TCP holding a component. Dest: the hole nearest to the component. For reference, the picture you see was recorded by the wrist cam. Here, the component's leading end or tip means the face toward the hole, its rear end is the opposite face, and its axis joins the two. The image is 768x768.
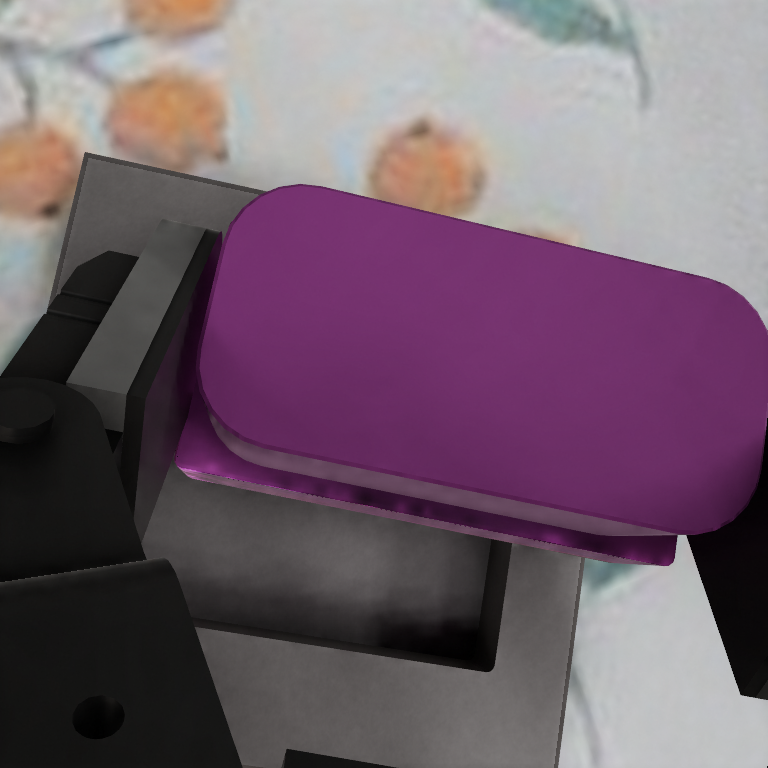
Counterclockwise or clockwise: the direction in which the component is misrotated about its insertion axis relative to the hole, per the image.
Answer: clockwise
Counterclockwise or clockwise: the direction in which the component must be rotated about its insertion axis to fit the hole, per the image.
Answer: counterclockwise
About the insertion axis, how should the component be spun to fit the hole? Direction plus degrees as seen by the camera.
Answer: CCW 2°
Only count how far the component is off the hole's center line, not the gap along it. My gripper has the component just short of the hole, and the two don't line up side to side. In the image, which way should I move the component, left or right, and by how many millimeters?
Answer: Left, 16 mm
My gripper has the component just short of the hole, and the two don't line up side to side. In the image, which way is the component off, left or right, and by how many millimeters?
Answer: Right, 16 mm
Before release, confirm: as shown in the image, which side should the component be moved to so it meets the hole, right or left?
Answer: Left
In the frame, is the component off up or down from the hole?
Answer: up
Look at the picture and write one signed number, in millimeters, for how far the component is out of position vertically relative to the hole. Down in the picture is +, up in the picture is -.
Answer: -17 mm
